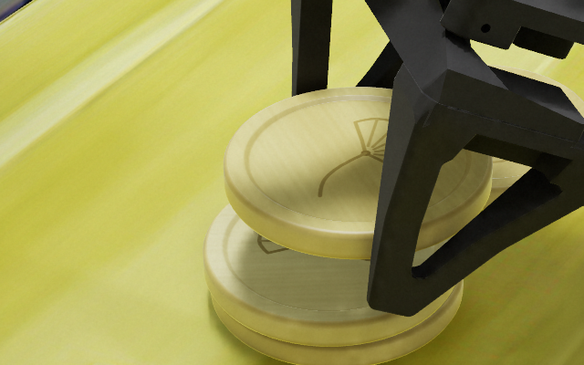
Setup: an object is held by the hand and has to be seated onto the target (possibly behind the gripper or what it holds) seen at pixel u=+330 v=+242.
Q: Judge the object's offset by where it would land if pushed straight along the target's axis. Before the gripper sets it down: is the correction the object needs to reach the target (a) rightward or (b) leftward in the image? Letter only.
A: b
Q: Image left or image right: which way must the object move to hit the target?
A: Image left
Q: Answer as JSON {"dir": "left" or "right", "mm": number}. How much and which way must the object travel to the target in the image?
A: {"dir": "left", "mm": 8.2}
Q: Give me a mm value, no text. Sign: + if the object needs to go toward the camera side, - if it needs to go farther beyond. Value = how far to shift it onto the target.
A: -6.4
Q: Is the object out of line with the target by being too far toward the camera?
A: Yes
